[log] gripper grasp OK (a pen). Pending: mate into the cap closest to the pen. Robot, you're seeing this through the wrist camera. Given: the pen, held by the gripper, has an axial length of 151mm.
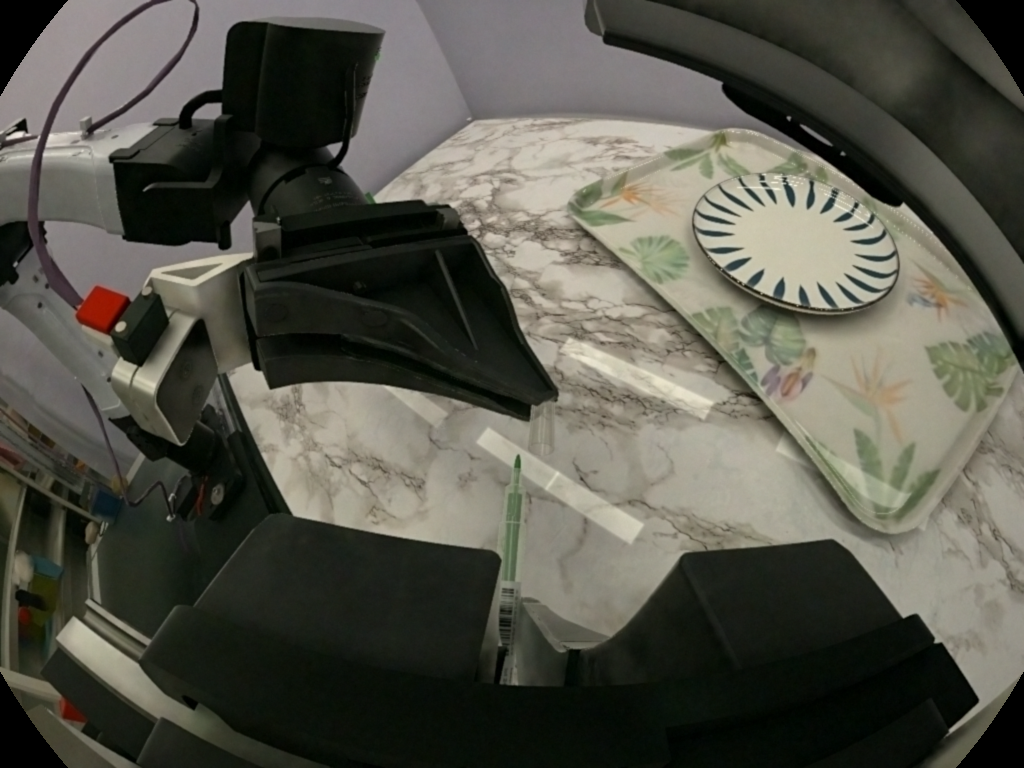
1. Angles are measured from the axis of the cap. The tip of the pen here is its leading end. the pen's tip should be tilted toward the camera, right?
no
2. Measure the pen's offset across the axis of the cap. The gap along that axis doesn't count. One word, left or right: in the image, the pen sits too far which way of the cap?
left
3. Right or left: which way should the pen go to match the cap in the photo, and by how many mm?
Right, 9 mm
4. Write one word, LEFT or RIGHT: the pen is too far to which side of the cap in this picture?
LEFT
